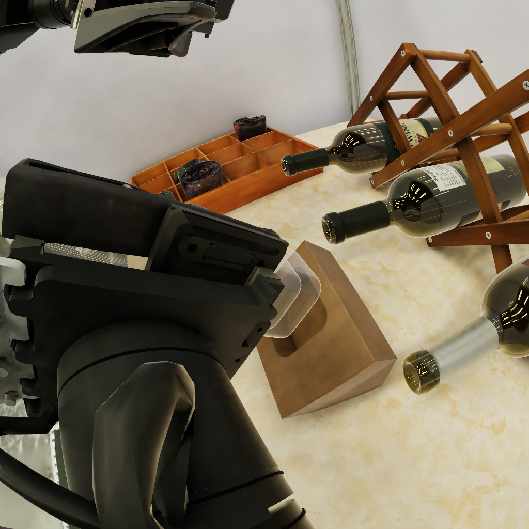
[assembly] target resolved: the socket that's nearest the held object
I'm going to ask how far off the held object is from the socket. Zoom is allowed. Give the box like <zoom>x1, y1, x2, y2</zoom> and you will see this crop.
<zoom>180, 190, 380, 390</zoom>
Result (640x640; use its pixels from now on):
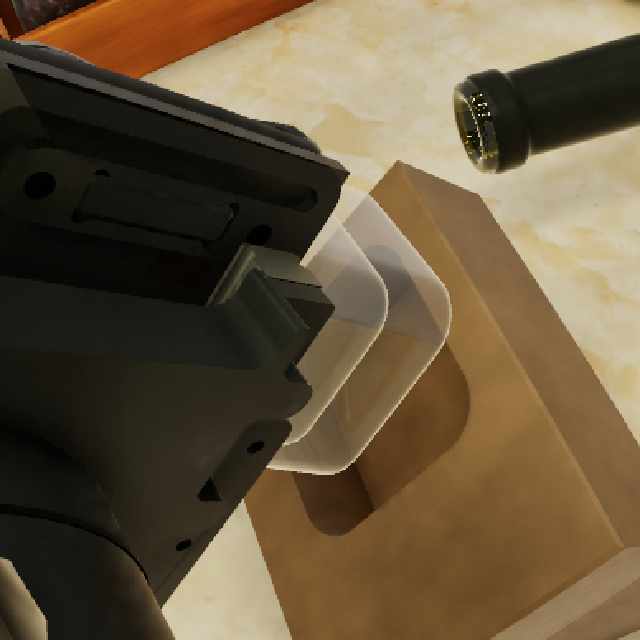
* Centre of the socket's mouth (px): (353, 390)
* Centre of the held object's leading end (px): (353, 332)
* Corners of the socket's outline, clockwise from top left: (382, 225), (486, 416), (322, 553), (252, 369)
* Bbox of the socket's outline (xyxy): [252, 225, 486, 553]
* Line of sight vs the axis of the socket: 46°
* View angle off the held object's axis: 50°
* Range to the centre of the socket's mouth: 21.3 cm
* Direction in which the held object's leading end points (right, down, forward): [0.80, 0.25, 0.54]
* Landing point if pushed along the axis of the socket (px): (368, 335)

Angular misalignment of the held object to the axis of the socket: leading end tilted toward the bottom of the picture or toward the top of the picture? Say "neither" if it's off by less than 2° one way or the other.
neither

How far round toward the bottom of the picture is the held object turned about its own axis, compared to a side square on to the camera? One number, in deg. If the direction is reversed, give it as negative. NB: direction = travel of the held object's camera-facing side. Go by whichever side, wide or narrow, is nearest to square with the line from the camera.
31

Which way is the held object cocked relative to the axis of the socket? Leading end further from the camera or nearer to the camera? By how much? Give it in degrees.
Nearer, 4°

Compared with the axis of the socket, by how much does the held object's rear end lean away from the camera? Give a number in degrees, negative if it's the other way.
4

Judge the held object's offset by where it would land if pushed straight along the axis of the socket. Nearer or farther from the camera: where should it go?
farther

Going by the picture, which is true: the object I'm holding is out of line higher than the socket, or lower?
higher

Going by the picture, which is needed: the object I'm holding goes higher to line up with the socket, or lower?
lower

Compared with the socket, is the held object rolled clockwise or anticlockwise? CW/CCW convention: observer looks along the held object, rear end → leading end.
Anticlockwise

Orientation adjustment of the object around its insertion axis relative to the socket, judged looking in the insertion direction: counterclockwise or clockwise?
clockwise
